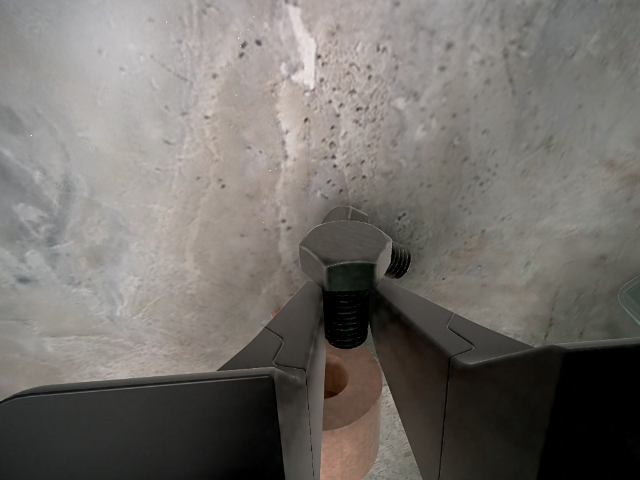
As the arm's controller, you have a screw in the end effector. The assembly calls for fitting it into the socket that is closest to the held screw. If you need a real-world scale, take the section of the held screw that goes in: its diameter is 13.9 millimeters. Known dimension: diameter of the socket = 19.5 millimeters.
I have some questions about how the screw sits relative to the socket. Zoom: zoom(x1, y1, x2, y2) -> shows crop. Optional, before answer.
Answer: zoom(210, 210, 470, 470)
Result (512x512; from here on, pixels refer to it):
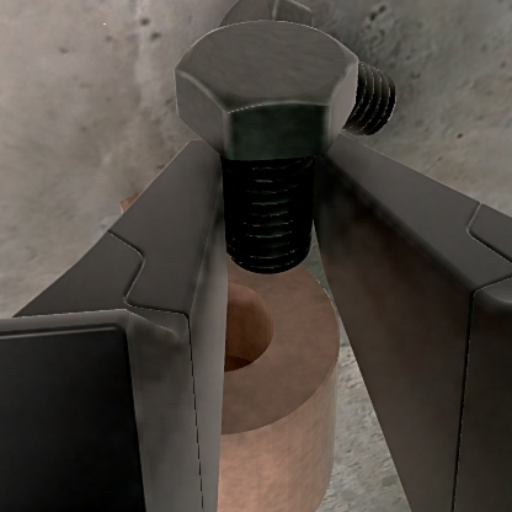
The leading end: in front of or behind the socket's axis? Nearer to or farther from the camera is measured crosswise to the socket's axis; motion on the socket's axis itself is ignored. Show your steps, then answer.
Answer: Leading end at (267, 245), socket at (218, 324)
Gap along the axis ≈ 22.0 mm
Pushed straight in, it lands at (269, 342)
Its miss has a component of 19.4 px toward the viewer
Scale that way ≈ 4.78 px/mm
Offset = 19.4 / 4.78 = 4.1 mm
So: In front
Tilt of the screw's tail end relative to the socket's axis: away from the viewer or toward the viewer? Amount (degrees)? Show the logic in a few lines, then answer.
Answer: If it were straight, the screw would be seen about 46° from end-on
It's seen about 45° from end-on
Its tail end leans 46 - 45 = 1° toward the viewer, so its leading end points away from the viewer
So: Toward, 1°
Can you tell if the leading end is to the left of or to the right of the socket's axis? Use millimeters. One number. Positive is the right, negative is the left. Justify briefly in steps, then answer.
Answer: Leading end at (267, 245), socket at (218, 324)
Gap along the axis ≈ 22.0 mm
Pushed straight in, it lands at (269, 342)
Its miss has a component of 50.0 px to the right
Scale that way ≈ 5.82 px/mm
Offset = 50.0 / 5.82 = 8.6 mm
So: 8.6
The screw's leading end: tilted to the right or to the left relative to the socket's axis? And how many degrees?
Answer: Left, 1°
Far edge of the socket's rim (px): (218, 281)
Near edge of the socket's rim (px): (218, 372)
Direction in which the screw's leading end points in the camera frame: [0.03, 0.86, 0.50]
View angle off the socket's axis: 41°
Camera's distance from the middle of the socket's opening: 13.5 cm
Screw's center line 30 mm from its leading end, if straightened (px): (265, 78)
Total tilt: 1°
